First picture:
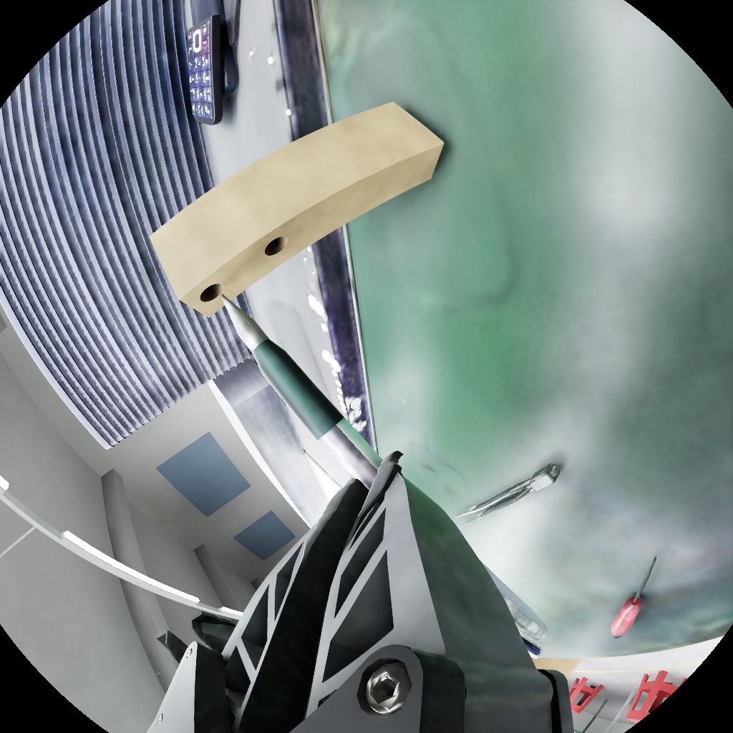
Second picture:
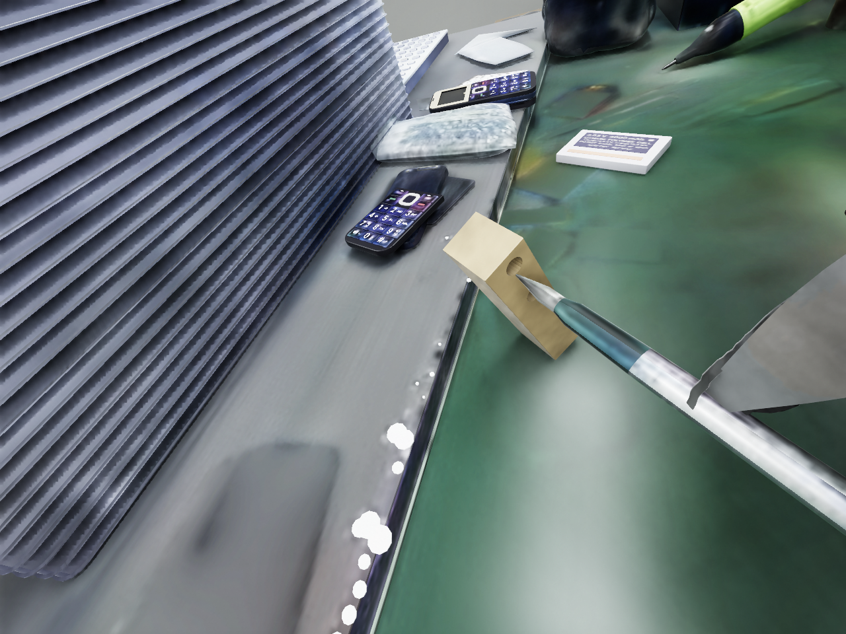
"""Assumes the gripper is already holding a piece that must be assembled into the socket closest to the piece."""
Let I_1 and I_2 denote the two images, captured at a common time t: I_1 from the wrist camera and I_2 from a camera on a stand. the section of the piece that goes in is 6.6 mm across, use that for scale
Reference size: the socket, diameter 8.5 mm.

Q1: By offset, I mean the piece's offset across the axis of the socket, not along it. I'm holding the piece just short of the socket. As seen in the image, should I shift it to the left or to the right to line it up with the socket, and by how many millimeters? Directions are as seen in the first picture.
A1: To the left, 2.5 mm
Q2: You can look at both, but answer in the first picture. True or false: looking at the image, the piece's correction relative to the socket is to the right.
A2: False
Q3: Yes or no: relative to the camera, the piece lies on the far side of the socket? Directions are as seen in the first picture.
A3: Yes
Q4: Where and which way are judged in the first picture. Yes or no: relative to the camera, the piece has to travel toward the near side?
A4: Yes
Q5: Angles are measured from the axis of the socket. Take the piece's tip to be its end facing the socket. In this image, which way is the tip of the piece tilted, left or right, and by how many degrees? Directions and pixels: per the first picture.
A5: Left, 5 degrees
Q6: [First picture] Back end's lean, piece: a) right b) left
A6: a
